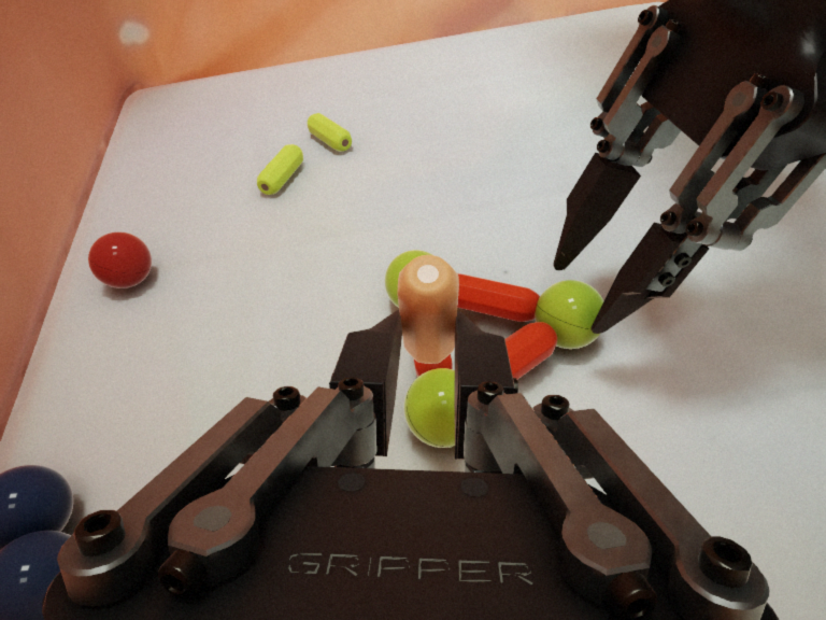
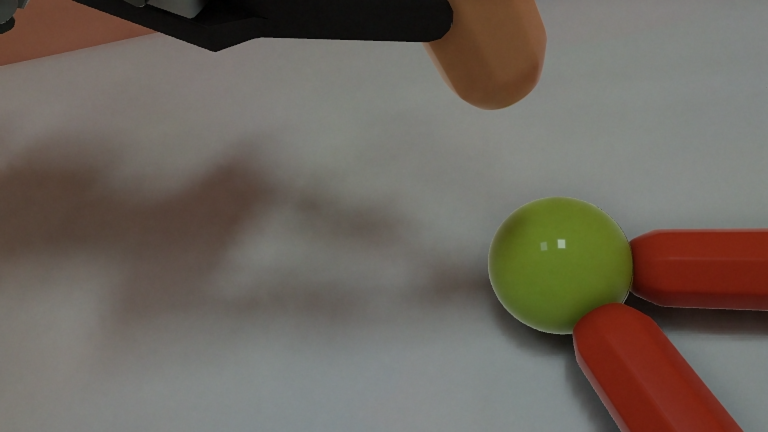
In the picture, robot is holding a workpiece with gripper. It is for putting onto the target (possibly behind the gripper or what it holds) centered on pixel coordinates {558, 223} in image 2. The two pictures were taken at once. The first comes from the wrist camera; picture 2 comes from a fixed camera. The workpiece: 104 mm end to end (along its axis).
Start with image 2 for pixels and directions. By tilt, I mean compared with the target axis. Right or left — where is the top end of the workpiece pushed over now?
It is pushed over to the left.
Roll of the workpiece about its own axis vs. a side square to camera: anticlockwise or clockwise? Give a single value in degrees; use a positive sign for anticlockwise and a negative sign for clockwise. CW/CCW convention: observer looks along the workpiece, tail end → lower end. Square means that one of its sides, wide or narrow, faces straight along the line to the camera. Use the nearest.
15
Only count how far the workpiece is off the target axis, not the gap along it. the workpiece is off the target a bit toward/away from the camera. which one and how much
away, 4.1 mm
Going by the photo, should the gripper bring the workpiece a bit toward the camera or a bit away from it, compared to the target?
A bit toward the camera, 4.1 mm.
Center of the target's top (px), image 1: (440, 384)
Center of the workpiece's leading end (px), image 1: (430, 373)
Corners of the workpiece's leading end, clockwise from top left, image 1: (394, 371), (432, 340), (466, 375), (428, 408)
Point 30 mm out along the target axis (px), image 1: (437, 337)
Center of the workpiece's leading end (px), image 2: (550, 178)
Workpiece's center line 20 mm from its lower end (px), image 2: (518, 112)
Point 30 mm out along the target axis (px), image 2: (560, 123)
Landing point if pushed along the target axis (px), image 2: (550, 209)
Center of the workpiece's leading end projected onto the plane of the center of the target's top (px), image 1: (431, 388)
